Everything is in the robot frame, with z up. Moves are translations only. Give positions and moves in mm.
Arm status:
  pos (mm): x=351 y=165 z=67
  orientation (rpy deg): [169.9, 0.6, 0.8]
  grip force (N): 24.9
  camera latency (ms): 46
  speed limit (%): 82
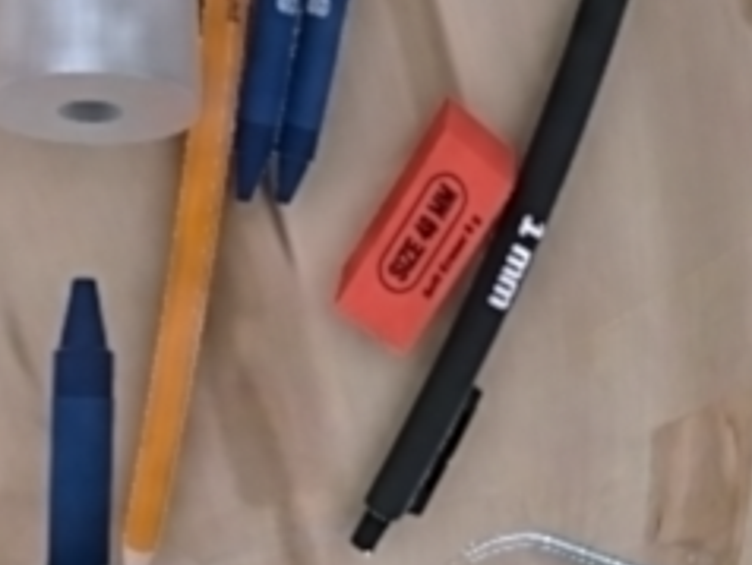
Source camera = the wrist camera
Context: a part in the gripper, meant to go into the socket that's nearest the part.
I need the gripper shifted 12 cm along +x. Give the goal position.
x=471 y=165 z=67
